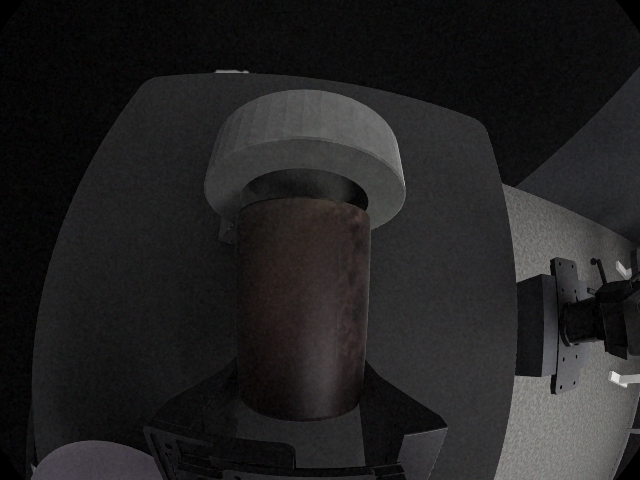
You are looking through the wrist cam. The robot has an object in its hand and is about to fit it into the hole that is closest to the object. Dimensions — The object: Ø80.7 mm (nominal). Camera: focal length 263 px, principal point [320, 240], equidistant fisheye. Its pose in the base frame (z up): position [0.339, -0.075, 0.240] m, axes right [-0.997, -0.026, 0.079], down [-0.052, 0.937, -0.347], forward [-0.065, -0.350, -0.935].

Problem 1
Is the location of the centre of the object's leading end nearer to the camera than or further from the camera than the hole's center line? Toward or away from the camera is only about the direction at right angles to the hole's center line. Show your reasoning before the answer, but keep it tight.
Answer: Leading end at [303, 220], hole at [304, 205]
Gap along the axis ≈ 12.1 mm
Pushed straight in, it lands at [304, 203]
Its miss has a component of 2.5 px nearer to the camera
Scale that way ≈ 0.74 px/mm
Offset = 2.5 / 0.74 = 3.4 mm
Answer: Nearer
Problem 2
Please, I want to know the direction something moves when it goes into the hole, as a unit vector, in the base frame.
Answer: [0.01, -1.00, 0.00]
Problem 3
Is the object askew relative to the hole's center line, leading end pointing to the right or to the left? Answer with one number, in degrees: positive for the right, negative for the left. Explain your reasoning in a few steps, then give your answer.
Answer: Leading end at [303, 220]
50 mm back along its center line: [301, 304]
If it were straight, that would be at [300, 304]
The difference has a component of 0.8 px to the right
At about 1.77 px/mm, that's 0.8 / 1.77 = 0.5 mm
Its back end leans asin(0.5 / 50) = 1° that way, so its leading end points to the left
Answer: -1
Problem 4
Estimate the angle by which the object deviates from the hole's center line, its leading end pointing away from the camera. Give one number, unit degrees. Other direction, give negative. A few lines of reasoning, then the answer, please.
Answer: If it were straight, the object would be seen about 66° from end-on
It's seen about 73° from end-on
Its back end leans 73 - 66 = 7° further from the camera, so its leading end points nearer to the camera
Answer: -7
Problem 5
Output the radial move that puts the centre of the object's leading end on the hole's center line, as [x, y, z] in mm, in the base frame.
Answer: [0.1, 0.0, -3.4]
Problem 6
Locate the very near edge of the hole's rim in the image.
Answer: [305, 168]
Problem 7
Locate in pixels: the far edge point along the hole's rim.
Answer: [303, 230]
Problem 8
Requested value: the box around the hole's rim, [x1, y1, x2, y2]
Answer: [240, 168, 368, 230]
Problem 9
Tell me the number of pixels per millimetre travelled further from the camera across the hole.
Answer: 0.7
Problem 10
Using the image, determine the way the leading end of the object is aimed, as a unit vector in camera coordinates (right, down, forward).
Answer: [0.01, -0.97, 0.22]
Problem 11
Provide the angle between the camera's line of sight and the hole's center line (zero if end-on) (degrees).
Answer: 62°
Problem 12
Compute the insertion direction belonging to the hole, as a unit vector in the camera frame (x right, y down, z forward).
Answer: [0.01, -0.94, 0.35]
